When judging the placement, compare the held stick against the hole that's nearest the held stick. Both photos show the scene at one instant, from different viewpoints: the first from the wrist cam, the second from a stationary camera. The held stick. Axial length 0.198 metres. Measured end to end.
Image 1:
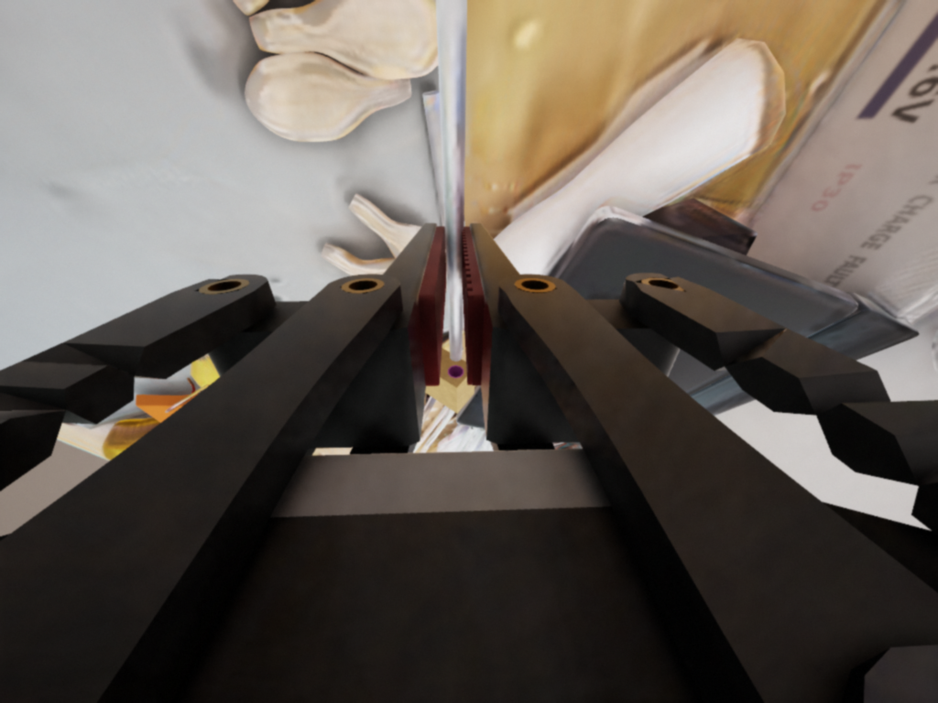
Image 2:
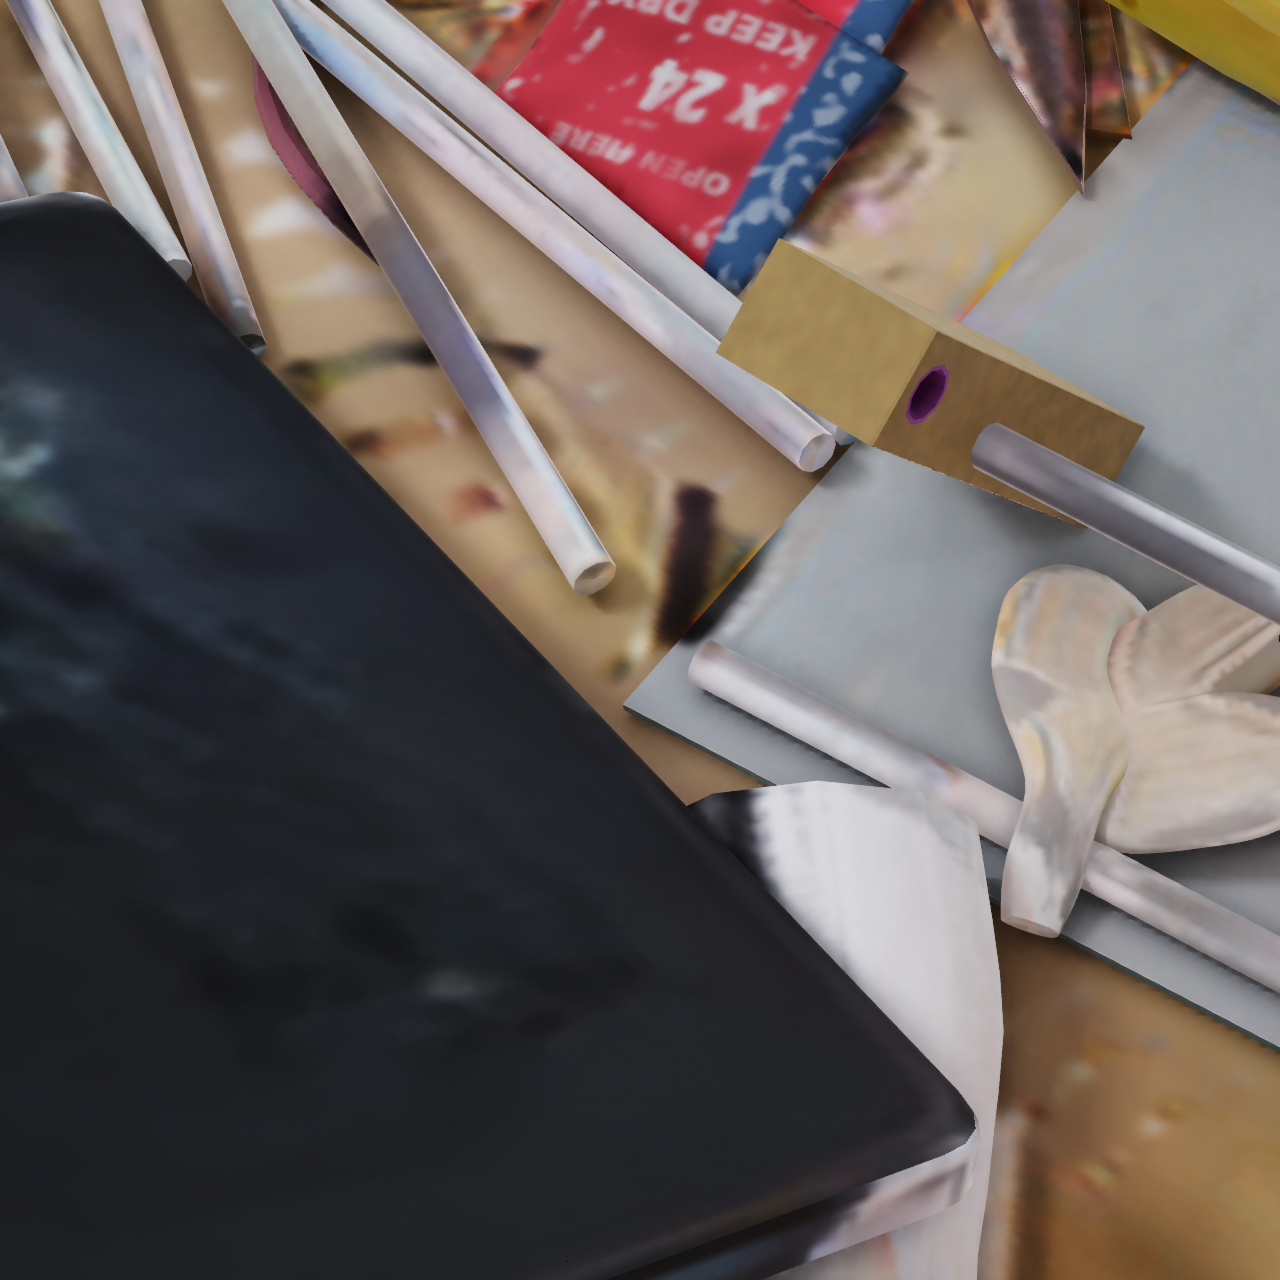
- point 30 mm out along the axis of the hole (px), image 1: (455, 336)
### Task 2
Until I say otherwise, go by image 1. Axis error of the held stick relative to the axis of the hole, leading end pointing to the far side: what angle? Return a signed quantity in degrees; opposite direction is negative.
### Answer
+4
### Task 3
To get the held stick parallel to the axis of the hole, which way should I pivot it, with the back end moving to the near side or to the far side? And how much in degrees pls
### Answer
far side, 4 degrees
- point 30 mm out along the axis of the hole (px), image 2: (1097, 495)
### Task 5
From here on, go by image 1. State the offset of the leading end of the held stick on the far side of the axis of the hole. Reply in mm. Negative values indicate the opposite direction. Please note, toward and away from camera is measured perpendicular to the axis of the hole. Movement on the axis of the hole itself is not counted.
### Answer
+2.3
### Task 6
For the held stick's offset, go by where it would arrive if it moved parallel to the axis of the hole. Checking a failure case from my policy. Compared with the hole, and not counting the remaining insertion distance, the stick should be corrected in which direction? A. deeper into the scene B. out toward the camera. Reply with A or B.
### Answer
B
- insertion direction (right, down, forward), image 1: [-0.02, 0.65, 0.76]
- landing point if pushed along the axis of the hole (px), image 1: (456, 368)
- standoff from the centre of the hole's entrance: 11.0 mm
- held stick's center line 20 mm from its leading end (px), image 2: (1100, 504)
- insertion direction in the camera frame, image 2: [-0.75, -0.49, 0.46]
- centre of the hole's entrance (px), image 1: (455, 371)
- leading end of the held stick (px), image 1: (456, 356)
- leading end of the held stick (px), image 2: (985, 444)
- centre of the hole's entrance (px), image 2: (927, 394)
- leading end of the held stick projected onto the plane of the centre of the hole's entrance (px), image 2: (924, 408)
